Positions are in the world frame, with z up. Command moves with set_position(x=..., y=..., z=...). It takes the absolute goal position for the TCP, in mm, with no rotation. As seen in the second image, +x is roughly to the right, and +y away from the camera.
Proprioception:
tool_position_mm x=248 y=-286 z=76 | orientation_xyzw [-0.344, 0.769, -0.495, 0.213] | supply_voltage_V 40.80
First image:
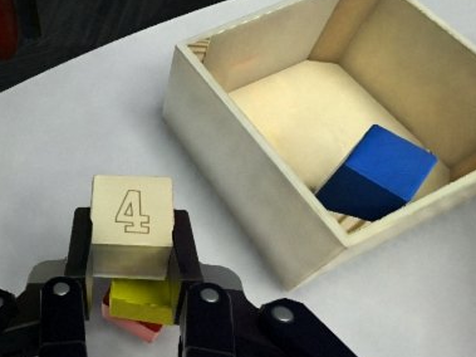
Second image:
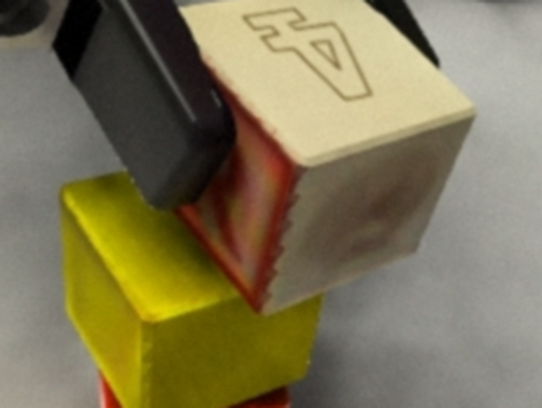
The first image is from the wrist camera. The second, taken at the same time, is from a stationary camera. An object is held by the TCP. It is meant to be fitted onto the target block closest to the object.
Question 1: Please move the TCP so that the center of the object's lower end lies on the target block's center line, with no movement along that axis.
set_position(x=236, y=-287, z=76)
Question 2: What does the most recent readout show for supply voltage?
40.80 V
